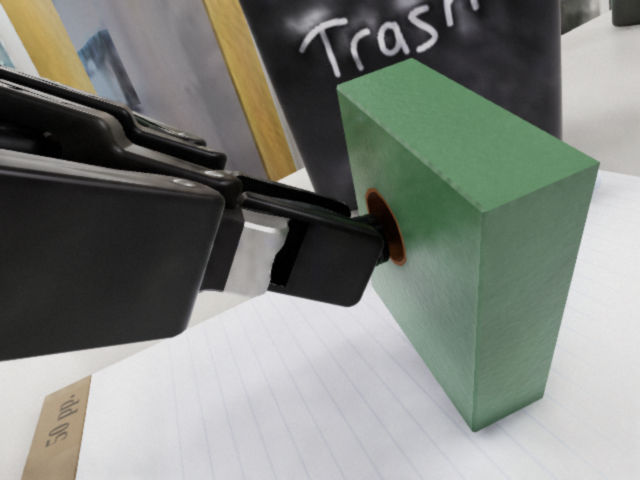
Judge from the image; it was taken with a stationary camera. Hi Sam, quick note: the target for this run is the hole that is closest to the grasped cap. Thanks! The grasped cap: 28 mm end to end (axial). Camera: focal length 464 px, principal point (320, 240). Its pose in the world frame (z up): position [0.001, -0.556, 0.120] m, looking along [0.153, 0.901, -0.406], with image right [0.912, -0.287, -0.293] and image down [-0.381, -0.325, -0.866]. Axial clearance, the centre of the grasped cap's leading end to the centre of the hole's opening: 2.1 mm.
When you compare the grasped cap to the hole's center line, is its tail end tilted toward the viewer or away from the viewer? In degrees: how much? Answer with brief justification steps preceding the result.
Leading end at (379, 237)
10 mm back along its center line: (347, 247)
If it were straight, that would be at (348, 250)
The difference has a component of 0.2 px toward the viewer
At about 0.7 px/mm, that's 0.2 / 0.7 = 0.3 mm
Its tail end leans asin(0.3 / 10) = 2° that way, so its leading end points away from the viewer
Answer: toward, 2°
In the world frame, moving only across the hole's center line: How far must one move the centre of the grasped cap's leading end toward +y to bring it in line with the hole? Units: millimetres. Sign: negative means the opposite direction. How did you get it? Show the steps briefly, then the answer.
Move toward the bottom of the picture ≈ -2.0 mm, along [0.00, -0.44, -0.90]
Move away from the viewer ≈ -1.8 mm, along [0.00, 0.90, -0.44]
y: -2.0 × -0.44 + -1.8 × 0.9 = -0.7 mm
Answer: -0.7
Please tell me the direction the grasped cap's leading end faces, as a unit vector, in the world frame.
[1.00, -0.01, -0.08]
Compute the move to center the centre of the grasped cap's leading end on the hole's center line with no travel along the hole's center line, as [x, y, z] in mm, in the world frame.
[0.0, -0.7, 2.6]
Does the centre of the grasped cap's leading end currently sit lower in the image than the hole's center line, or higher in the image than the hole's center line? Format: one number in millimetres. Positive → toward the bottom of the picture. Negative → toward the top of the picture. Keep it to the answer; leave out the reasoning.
2.0
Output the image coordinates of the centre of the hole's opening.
(384, 227)
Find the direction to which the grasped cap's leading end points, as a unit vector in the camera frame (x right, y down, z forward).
[0.93, -0.31, 0.18]
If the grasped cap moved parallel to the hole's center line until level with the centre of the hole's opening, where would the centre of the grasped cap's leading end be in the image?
(385, 234)
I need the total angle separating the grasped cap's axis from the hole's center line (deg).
4°
